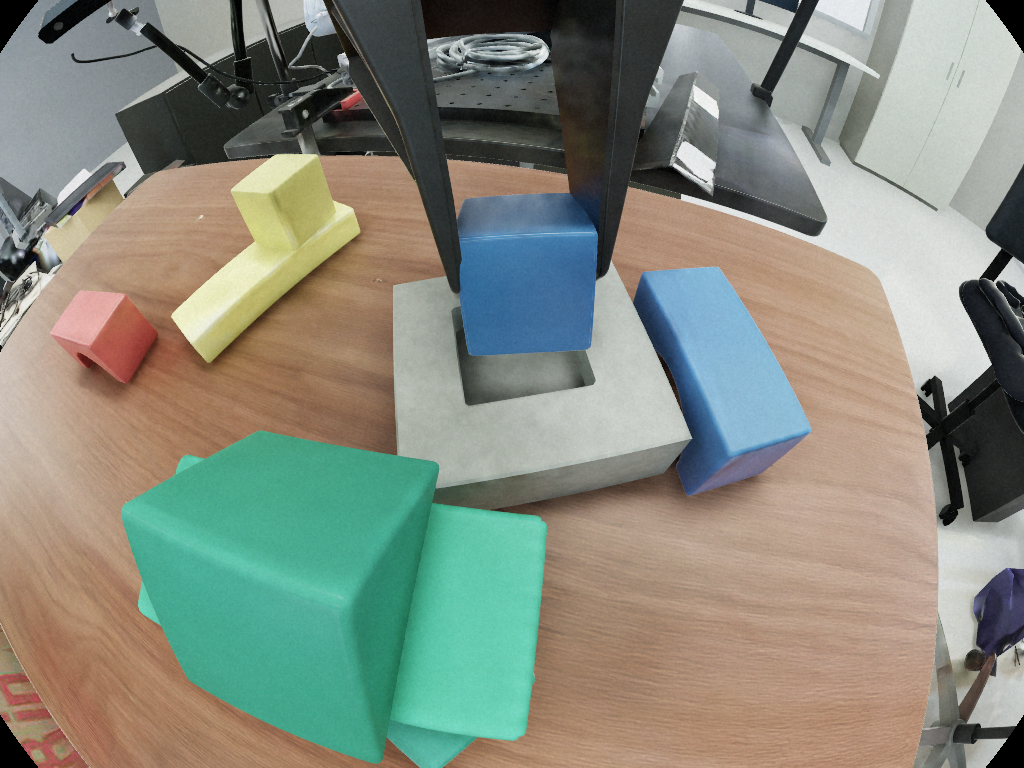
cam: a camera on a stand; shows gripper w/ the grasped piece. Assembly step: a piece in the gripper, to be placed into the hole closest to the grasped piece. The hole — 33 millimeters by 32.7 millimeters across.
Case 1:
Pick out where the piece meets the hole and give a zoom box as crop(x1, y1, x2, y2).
crop(360, 170, 650, 460)
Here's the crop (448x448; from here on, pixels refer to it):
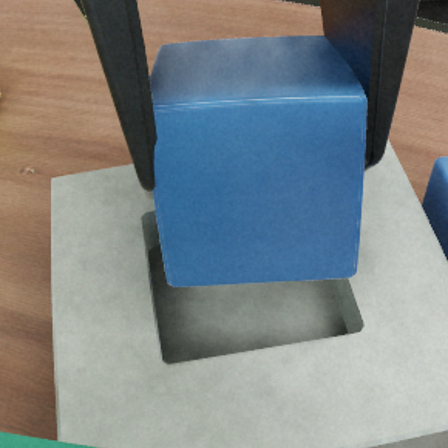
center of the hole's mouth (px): (245, 267)
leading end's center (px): (258, 232)
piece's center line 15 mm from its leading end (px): (254, 151)
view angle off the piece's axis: 56°
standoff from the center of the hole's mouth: 5.5 mm
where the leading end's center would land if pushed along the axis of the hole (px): (258, 253)
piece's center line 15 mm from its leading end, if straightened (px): (259, 166)
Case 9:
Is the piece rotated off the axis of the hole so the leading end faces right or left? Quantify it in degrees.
3° right
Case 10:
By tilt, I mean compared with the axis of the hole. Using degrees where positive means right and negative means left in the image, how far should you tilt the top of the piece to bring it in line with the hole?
3°
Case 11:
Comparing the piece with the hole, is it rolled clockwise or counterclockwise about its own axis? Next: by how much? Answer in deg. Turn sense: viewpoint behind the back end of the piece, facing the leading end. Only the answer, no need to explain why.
9° clockwise
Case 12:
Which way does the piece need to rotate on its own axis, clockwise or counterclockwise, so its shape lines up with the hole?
counterclockwise
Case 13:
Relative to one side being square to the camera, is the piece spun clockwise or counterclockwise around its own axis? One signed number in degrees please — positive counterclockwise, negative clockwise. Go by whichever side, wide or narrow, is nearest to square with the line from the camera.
1
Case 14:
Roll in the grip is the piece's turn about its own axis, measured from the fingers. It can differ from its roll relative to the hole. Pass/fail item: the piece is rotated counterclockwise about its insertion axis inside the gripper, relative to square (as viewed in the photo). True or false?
False
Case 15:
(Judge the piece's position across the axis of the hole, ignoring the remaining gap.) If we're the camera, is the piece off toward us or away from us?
away from us
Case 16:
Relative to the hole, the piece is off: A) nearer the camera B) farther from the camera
B
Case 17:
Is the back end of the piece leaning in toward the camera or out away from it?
away
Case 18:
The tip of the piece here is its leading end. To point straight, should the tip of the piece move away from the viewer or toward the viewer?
away
